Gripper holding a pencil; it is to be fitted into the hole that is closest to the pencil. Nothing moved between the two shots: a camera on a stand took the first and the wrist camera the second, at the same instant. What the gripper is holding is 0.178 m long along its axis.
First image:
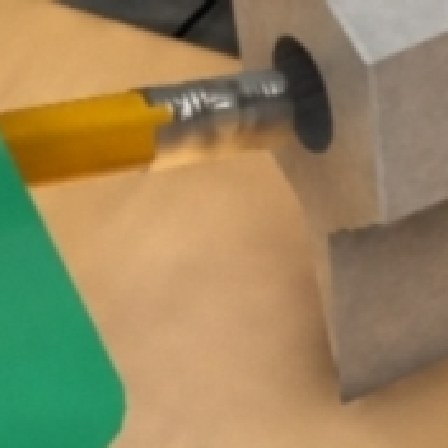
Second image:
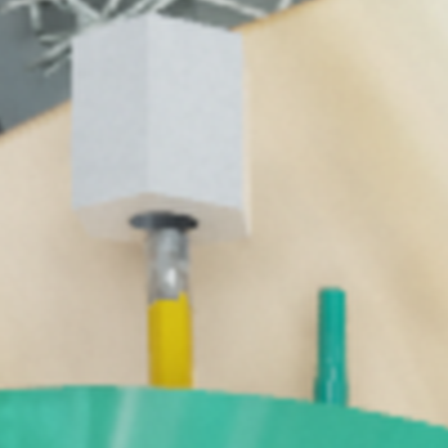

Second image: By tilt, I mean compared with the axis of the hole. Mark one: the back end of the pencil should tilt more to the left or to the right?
left

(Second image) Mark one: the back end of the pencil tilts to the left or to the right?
right

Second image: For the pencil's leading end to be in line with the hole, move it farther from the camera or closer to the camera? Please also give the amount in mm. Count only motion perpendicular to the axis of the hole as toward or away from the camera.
0.4 mm farther

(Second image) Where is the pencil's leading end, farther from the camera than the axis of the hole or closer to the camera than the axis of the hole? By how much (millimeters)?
0.4 mm closer

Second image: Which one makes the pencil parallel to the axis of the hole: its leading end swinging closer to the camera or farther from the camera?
closer
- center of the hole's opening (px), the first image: (301, 95)
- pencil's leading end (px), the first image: (272, 109)
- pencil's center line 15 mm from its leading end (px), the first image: (138, 132)
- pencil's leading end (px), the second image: (167, 240)
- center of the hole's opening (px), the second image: (162, 222)
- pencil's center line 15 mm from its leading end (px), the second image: (170, 310)
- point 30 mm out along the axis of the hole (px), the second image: (160, 381)
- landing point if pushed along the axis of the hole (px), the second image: (167, 222)
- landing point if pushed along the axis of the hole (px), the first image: (305, 95)

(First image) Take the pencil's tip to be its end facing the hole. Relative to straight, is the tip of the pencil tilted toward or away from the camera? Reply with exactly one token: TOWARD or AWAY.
AWAY
